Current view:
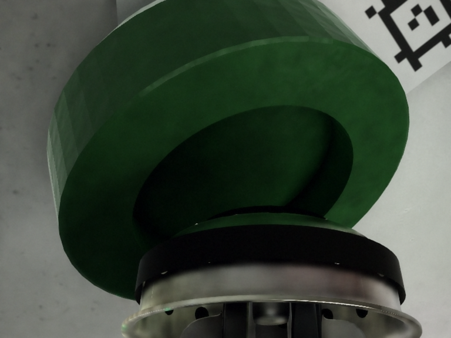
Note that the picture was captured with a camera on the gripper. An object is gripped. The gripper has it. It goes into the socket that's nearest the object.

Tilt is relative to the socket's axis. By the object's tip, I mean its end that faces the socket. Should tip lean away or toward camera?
away
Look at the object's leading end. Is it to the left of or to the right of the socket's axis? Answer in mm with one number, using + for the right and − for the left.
0.0
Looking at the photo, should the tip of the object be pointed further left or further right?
It should be pointed further left.
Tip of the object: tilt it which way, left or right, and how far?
24° to the left
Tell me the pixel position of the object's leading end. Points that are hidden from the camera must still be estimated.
(266,234)
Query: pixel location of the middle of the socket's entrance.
(248,199)
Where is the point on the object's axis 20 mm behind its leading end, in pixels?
(267,298)
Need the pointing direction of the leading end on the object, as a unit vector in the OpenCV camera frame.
[0.02, -0.87, 0.50]
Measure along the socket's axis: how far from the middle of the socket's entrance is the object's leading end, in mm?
15.1 mm
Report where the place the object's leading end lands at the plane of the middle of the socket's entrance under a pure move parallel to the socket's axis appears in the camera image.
(248,199)
